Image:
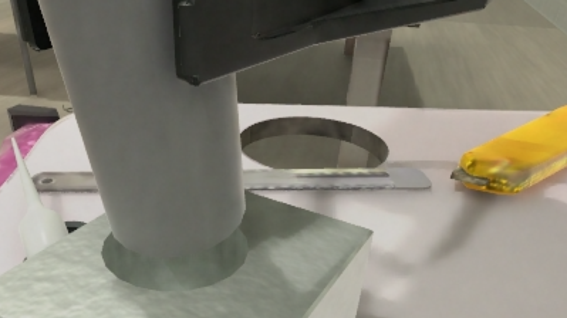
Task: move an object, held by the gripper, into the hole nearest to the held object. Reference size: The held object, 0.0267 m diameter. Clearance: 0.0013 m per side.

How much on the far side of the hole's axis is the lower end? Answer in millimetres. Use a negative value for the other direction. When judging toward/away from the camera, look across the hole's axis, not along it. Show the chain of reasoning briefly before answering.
Lower end at (177, 209), hole at (175, 245)
Gap along the axis ≈ 7.5 mm
Pushed straight in, it lands at (178, 241)
Its miss has a component of 4.2 px farther from the camera
Scale that way ≈ 2.71 px/mm
Offset = 4.2 / 2.71 = 1.5 mm
Answer: 1.5

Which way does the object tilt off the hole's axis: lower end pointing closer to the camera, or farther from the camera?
farther

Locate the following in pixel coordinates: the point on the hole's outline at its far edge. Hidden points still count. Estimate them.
(174, 209)

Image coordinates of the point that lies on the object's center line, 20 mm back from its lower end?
(159, 118)

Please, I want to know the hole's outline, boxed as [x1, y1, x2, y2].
[102, 209, 248, 290]

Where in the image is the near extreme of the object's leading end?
(180, 257)

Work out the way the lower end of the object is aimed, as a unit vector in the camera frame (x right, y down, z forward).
[0.09, 0.71, 0.70]

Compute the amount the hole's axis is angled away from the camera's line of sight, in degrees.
56

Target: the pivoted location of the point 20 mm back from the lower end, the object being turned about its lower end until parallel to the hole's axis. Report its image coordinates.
(173, 110)
